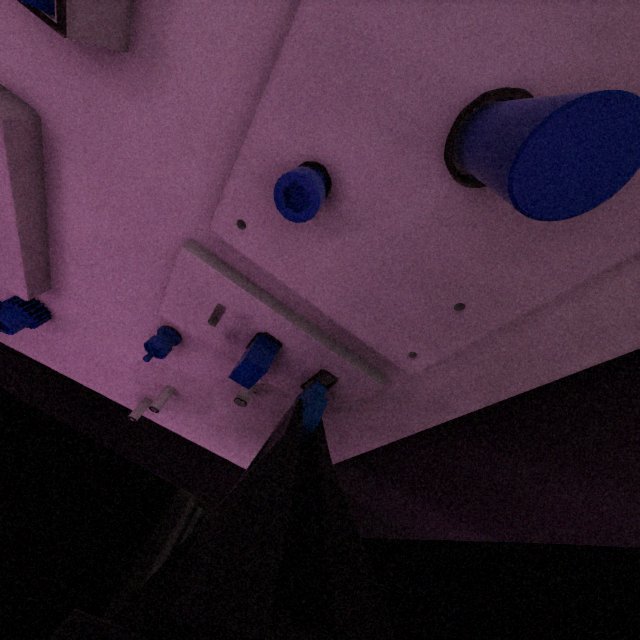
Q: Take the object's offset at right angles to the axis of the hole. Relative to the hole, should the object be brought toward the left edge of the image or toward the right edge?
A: It should be brought toward the right edge.
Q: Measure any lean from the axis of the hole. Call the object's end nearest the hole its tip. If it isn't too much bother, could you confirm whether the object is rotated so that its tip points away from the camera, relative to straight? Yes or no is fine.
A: Yes
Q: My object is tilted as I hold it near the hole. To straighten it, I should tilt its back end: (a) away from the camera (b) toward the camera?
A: a
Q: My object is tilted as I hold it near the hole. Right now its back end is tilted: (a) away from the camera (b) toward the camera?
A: b
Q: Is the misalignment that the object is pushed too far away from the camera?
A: Yes
